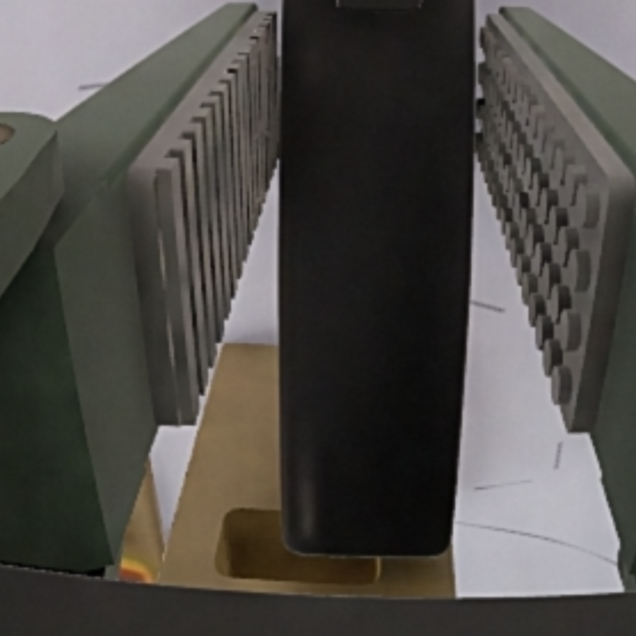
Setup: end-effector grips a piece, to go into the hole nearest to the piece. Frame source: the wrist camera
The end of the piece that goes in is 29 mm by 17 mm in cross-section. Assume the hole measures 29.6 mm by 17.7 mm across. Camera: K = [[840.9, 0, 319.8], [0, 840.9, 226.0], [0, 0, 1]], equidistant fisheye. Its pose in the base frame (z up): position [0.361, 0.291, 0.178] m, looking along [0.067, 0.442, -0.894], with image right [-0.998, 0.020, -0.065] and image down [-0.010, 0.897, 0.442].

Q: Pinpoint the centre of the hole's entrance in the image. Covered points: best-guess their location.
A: (299, 545)

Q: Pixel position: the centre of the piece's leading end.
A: (366, 532)

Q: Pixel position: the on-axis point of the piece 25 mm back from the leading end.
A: (370, 408)

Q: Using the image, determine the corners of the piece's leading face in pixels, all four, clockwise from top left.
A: (290, 504), (443, 508), (450, 561), (281, 557)

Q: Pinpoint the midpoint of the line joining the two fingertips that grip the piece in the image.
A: (377, 87)

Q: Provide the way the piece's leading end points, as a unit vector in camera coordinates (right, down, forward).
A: [0.00, 0.97, 0.25]

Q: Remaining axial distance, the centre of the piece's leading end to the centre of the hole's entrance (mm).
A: 6.0 mm

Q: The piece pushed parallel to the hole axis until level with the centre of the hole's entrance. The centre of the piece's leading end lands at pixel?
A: (365, 555)

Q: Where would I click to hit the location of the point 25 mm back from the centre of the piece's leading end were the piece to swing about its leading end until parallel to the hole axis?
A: (373, 425)

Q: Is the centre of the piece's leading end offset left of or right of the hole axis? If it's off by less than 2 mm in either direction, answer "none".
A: right

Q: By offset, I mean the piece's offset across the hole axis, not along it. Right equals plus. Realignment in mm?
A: -12.1 mm

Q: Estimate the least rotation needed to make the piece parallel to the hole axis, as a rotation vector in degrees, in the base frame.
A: [-12, 0, -1]

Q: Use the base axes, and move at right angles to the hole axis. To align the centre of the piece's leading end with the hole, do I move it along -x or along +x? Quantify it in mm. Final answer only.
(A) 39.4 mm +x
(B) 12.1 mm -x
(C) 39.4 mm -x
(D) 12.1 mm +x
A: D

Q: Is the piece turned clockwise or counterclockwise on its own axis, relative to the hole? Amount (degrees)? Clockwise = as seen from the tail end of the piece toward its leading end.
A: 0 degrees

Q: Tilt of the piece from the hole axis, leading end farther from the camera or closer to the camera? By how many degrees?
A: 12 degrees closer

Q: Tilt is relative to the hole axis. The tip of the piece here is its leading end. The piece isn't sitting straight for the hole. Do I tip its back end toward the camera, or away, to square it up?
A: Toward

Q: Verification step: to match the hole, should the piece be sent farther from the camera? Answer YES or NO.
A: YES
